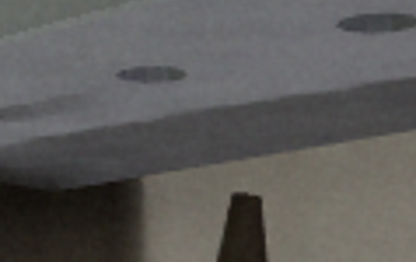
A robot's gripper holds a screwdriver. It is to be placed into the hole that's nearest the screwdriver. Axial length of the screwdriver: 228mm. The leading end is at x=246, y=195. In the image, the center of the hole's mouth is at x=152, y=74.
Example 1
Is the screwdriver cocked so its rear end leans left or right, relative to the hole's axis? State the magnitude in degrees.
Left, 9.0 degrees
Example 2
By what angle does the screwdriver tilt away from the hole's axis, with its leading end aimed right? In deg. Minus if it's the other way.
9.0
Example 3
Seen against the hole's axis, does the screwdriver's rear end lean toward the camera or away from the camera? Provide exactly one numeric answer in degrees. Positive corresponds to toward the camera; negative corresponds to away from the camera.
-2.9
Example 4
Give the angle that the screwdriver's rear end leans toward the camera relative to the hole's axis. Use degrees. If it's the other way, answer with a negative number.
-2.9
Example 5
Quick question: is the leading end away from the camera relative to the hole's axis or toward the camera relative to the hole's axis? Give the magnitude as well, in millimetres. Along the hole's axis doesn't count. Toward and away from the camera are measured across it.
Toward, 1.5 mm
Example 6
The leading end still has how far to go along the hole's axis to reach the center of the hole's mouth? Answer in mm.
10.8 mm
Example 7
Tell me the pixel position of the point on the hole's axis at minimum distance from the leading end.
x=160, y=199
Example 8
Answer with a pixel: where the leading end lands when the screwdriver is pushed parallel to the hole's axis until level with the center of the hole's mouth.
x=235, y=68
